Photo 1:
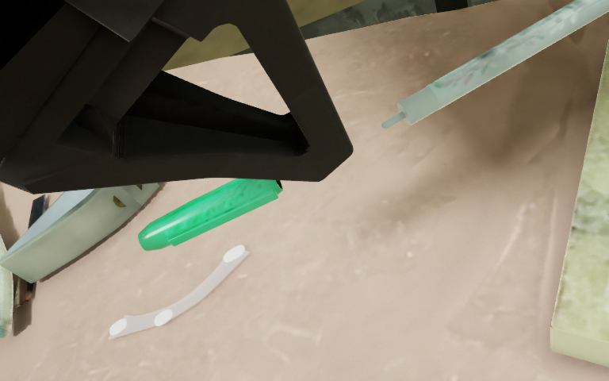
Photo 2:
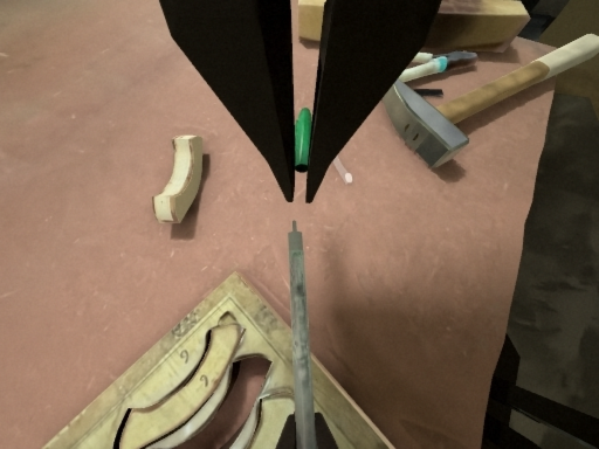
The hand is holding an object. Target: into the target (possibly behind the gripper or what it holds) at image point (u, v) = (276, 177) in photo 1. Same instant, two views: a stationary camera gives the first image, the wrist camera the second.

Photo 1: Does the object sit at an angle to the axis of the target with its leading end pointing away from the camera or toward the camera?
toward
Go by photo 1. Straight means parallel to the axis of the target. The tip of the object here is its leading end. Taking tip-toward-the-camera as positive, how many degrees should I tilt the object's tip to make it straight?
-5 degrees
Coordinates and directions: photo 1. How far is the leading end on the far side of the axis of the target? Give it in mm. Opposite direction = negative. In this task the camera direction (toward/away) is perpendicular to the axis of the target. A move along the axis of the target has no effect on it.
-3
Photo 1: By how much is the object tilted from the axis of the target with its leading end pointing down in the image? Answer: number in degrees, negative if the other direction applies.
+4
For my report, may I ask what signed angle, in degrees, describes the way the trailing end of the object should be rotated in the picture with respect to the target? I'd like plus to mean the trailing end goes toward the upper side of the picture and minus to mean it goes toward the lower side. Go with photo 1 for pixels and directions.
-4°
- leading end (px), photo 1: [381, 127]
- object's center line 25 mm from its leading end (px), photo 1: [458, 82]
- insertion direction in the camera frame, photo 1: [-0.90, 0.43, 0.11]
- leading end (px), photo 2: [294, 220]
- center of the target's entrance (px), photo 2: [301, 168]
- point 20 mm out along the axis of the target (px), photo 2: [299, 198]
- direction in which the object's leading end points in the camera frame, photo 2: [-0.06, -0.94, 0.34]
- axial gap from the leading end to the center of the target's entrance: 34 mm
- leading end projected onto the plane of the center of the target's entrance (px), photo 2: [298, 166]
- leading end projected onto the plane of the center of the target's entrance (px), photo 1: [275, 179]
